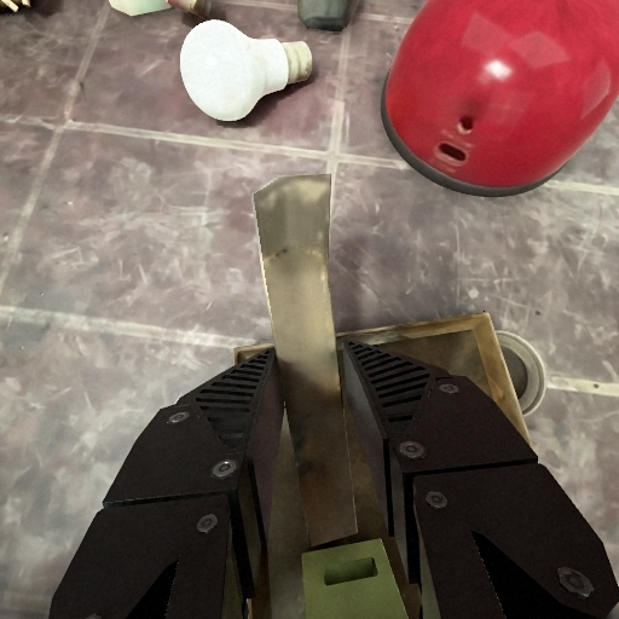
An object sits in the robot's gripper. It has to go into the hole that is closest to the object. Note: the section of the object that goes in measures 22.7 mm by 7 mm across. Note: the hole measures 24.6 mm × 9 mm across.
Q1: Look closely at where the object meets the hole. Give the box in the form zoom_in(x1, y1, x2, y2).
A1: zoom_in(190, 349, 460, 619)
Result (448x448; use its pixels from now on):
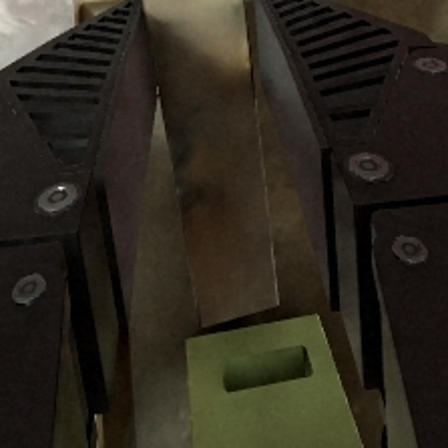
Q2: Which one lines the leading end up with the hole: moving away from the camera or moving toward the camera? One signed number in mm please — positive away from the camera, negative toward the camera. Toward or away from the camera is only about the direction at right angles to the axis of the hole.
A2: -0.5
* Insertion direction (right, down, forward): [0.13, 0.98, 0.18]
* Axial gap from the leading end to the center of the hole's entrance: 19.6 mm
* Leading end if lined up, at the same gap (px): (258, 308)
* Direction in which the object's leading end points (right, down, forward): [0.13, 0.98, 0.18]
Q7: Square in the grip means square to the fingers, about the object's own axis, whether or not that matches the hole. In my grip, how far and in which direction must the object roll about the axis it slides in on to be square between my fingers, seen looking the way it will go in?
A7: 7° clockwise
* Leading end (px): (237, 309)
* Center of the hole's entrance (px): (266, 367)
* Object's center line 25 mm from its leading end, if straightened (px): (226, 228)
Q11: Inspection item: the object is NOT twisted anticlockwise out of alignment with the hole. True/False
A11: False
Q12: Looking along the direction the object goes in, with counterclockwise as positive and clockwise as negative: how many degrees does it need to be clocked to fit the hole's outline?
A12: -4°
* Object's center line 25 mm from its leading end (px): (226, 228)
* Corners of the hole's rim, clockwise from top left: (220, 360), (305, 344), (314, 375), (224, 393)
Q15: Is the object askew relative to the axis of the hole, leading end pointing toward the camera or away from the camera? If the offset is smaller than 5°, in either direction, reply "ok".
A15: ok
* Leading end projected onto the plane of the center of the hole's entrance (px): (246, 368)
